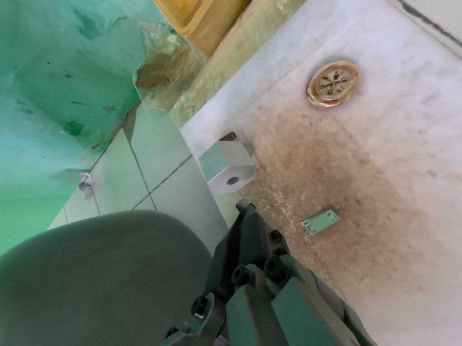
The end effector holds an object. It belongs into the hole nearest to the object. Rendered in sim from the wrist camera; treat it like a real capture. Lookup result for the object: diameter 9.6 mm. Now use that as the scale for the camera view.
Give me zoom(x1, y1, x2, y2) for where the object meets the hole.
zoom(180, 160, 280, 260)
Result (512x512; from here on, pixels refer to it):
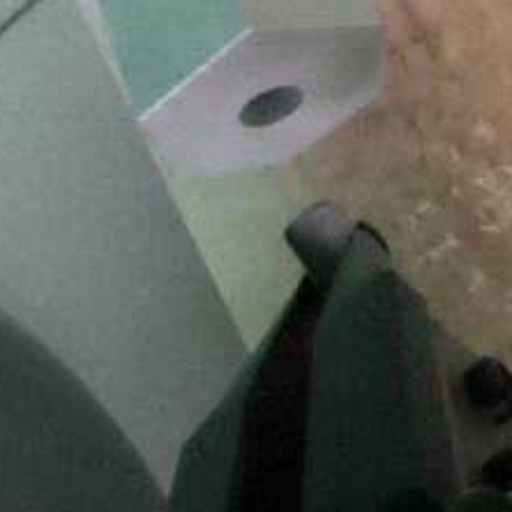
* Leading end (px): (309, 217)
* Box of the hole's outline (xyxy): [238, 85, 303, 127]
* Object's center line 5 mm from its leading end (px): (328, 245)
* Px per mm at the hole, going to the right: 6.1
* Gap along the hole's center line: 0.021 m
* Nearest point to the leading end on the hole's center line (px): (321, 217)
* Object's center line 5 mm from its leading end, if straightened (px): (322, 248)

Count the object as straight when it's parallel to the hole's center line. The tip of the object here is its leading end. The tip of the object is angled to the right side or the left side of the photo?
It is angled to the left side.

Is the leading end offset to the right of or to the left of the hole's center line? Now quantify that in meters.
0.002 m left

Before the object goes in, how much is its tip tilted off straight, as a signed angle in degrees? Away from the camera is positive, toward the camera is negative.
-4°

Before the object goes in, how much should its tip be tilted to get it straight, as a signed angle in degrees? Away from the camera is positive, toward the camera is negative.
+4°

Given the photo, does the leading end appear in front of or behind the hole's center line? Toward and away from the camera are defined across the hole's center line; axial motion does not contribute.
In front

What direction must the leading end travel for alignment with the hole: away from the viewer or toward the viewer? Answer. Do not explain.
Away
